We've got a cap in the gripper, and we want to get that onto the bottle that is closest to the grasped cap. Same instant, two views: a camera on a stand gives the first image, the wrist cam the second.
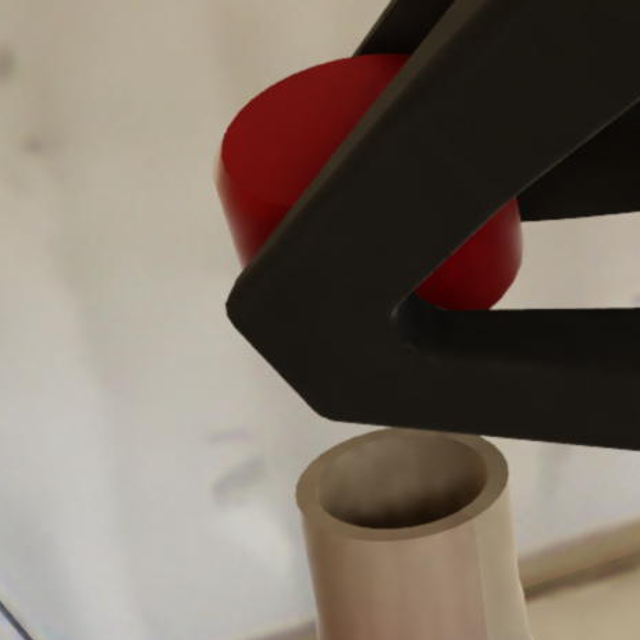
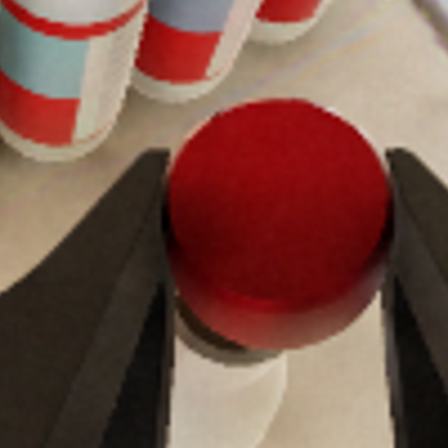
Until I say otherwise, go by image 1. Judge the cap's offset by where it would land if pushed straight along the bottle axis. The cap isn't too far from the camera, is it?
No, it isn't.
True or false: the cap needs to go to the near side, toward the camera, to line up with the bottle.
False
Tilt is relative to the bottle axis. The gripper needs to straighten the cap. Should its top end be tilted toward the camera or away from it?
away
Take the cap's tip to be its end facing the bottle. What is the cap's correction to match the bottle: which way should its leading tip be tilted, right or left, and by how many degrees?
Left, 5 degrees
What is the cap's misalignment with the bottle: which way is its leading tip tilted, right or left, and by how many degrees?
Right, 5 degrees
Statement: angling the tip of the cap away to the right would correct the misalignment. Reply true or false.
false
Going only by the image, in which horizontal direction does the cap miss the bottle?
Rightward
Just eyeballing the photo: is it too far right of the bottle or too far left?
It's too far right.
